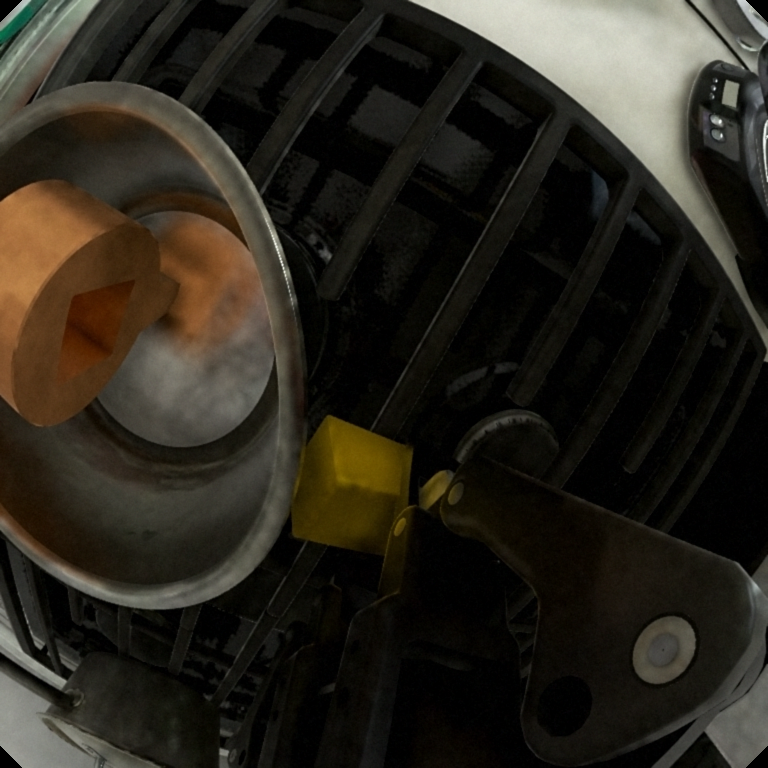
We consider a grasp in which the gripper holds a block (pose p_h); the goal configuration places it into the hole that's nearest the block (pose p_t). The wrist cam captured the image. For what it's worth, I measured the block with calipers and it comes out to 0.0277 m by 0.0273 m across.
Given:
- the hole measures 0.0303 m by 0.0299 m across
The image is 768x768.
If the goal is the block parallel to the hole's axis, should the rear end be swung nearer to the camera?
yes

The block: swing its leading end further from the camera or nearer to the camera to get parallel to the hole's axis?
further

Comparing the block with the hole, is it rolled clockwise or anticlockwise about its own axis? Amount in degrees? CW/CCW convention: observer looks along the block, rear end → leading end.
2° anticlockwise

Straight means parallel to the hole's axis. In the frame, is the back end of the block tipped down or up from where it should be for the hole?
up

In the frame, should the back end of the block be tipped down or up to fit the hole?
down

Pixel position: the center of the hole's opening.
(94, 330)

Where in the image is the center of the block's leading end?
(309, 474)

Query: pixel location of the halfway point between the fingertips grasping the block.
(405, 486)

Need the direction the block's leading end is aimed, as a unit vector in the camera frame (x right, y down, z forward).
[-0.81, -0.39, -0.44]

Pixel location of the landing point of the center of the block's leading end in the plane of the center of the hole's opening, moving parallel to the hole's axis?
(91, 335)

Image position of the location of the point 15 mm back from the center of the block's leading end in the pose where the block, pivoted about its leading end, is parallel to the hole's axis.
(353, 496)
